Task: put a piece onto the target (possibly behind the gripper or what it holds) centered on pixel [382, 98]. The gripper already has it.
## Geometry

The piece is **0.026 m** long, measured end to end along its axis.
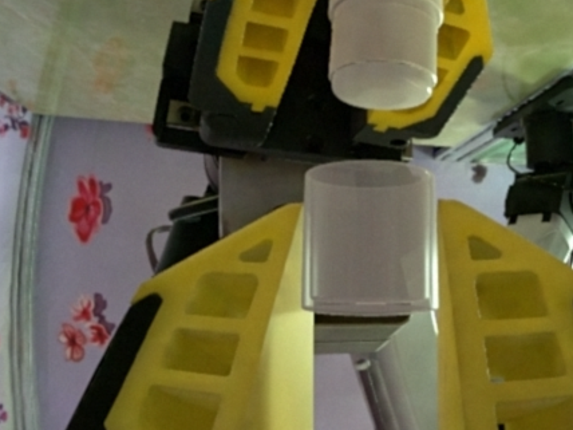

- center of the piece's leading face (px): (369, 175)
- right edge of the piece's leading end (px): (434, 175)
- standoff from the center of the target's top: 16.2 mm
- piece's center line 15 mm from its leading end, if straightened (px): (367, 252)
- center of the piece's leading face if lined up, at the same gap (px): (380, 176)
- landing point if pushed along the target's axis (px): (372, 98)
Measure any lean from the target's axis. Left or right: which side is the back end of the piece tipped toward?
Right
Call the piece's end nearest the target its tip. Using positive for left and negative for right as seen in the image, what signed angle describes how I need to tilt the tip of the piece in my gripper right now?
-1.7°
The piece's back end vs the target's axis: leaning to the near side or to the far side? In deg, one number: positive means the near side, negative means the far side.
2.5
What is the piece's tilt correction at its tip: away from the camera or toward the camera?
The tip needs 2.5° toward the camera.
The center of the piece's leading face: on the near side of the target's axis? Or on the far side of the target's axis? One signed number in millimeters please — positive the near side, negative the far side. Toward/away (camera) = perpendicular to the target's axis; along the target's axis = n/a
-0.2
